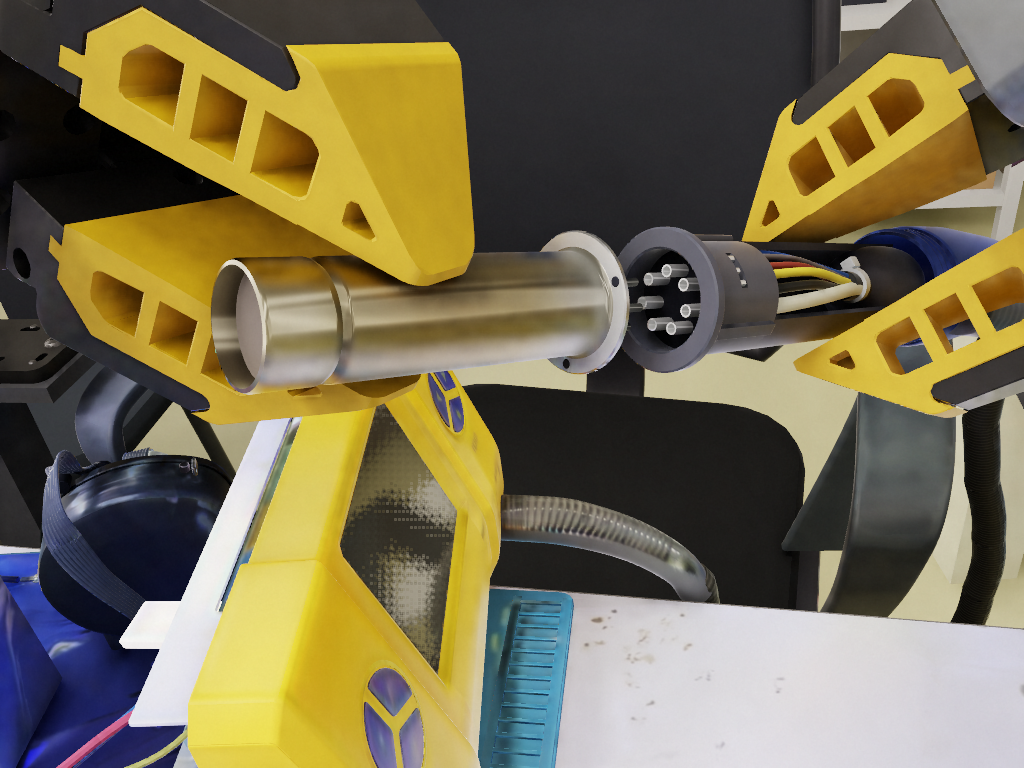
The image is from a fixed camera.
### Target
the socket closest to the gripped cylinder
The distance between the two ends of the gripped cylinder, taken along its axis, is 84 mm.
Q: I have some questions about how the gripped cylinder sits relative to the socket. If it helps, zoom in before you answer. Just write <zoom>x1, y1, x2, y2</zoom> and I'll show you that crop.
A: <zoom>380, 130, 790, 540</zoom>
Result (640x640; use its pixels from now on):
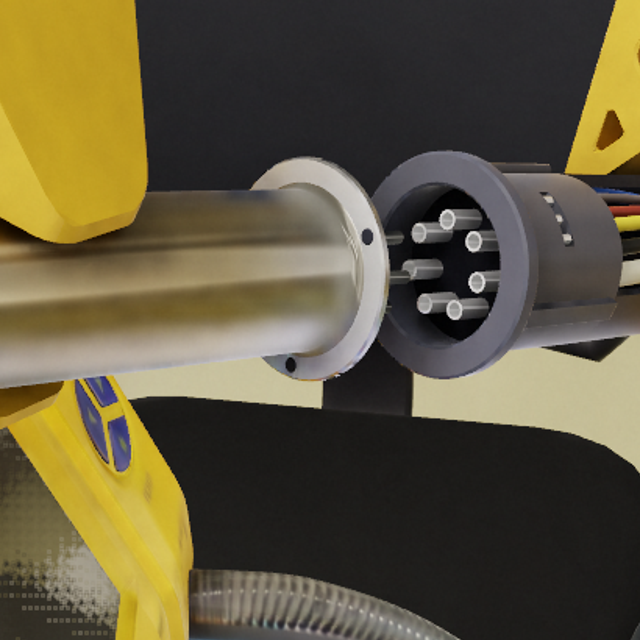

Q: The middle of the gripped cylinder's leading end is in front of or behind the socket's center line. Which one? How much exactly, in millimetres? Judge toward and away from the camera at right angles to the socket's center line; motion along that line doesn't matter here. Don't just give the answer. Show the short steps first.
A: Leading end at [375, 265], socket at [435, 266]
Gap along the axis ≈ 2.9 mm
Pushed straight in, it lands at [389, 264]
Its miss has a component of 45.2 px away from the viewer
Scale that way ≈ 5.54 px/mm
Offset = 45.2 / 5.54 = 8.2 mm
So: 8.2 mm behind

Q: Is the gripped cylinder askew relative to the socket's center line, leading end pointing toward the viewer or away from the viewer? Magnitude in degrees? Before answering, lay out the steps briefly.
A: If it were straight, the gripped cylinder would be seen about 44° from end-on
It's seen about 43° from end-on
Its rear end leans 44 - 43 = 1° toward the viewer, so its leading end points away from the viewer
So: 1 degree away

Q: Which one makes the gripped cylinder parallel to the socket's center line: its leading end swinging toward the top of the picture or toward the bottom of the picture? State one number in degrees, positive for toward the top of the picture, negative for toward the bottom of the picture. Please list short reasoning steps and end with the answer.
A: Leading end at [375, 265]
50 mm back along its center line: [68, 286]
If it were straight, that would be at [64, 284]
The difference has a component of 3.1 px toward the bottom of the picture
At about 8.91 px/mm, that's 3.1 / 8.91 = 0.3 mm
Its rear end leans asin(0.3 / 50) = 0° that way
So: 0
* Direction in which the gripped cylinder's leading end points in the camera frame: [0.77, -0.11, 0.63]
